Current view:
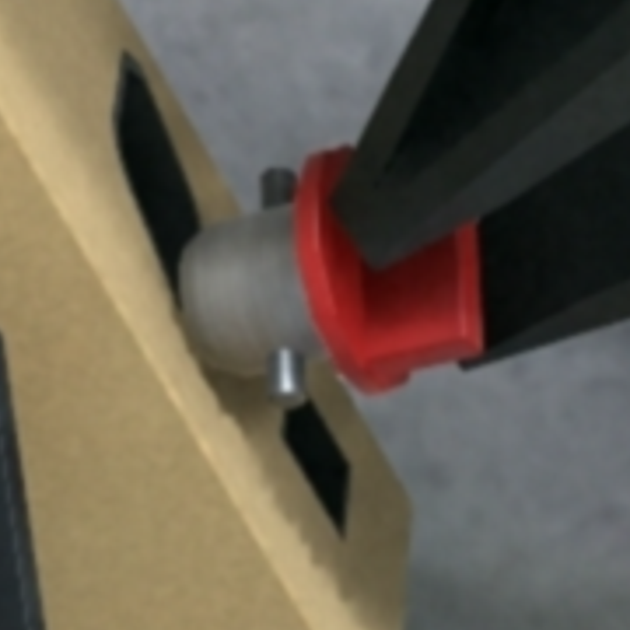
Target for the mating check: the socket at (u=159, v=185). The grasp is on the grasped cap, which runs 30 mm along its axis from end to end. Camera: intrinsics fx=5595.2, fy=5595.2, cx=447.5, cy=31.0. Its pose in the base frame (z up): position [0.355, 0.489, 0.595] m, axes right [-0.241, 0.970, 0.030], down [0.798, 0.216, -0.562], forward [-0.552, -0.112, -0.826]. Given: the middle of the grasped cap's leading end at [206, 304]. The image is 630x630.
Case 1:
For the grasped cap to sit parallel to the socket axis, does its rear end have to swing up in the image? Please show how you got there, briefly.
Leading end at [206, 304]
30 mm back along its center line: [466, 244]
If it were straight, that would be at [459, 201]
The difference has a component of 41.5 px down in the image
At about 9.58 px/mm, that's 41.5 / 9.58 = 4.3 mm
Its rear end leans asin(4.3 / 30) = 8° that way, so its leading end points up in the image
Answer: yes

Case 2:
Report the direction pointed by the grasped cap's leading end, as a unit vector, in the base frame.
[0.22, -0.88, -0.42]

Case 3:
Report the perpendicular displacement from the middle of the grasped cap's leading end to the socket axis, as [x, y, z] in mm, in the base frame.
[-13.3, -7.1, 1.8]

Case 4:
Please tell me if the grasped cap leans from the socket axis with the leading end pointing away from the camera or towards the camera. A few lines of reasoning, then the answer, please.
If it were straight, the grasped cap would be seen about 73° from end-on
It's seen about 68° from end-on
Its rear end leans 73 - 68 = 5° towards the camera, so its leading end points away from the camera
Answer: away

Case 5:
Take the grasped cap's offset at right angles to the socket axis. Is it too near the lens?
Yes

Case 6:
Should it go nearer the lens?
No

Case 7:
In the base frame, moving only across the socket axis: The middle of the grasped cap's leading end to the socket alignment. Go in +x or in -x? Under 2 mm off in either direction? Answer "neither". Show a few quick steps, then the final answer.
Move down in the image ≈ -13.7 mm, along [0.66, 0.57, -0.49]
Move away from the camera ≈ 6.6 mm, along [-0.65, 0.10, -0.75]
x: -13.7 × 0.66 + 6.6 × -0.65 = -13.3 mm
Answer: -x

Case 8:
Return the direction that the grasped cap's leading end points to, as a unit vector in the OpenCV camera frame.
[-0.92, 0.22, 0.33]

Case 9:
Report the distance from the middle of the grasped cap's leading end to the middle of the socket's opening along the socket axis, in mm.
1.9

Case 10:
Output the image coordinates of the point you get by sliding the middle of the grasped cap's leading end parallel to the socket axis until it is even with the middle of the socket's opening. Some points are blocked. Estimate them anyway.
[190, 311]
